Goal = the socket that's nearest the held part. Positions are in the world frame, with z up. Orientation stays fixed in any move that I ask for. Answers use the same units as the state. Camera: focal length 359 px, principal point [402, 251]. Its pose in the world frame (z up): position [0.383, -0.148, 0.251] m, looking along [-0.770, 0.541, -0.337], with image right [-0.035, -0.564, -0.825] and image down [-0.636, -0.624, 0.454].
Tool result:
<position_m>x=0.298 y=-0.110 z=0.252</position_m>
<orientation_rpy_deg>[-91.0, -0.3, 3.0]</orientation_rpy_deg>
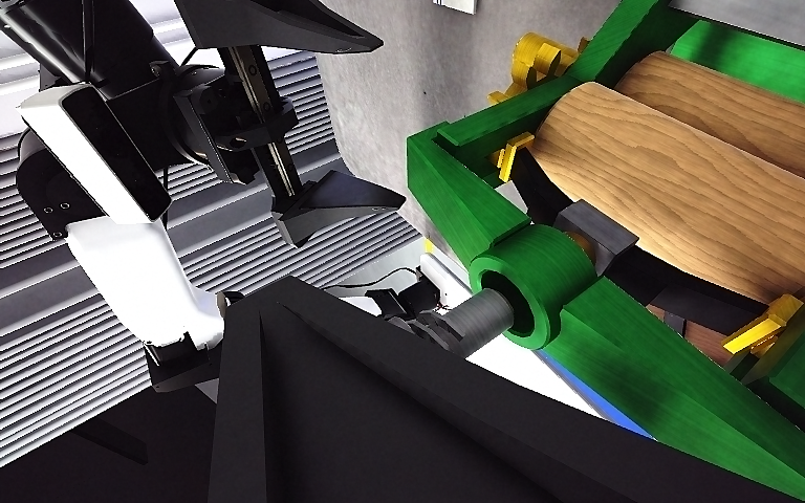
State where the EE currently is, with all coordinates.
x=0.298 y=-0.110 z=0.252
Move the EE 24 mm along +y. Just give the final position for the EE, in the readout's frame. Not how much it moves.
x=0.298 y=-0.086 z=0.252
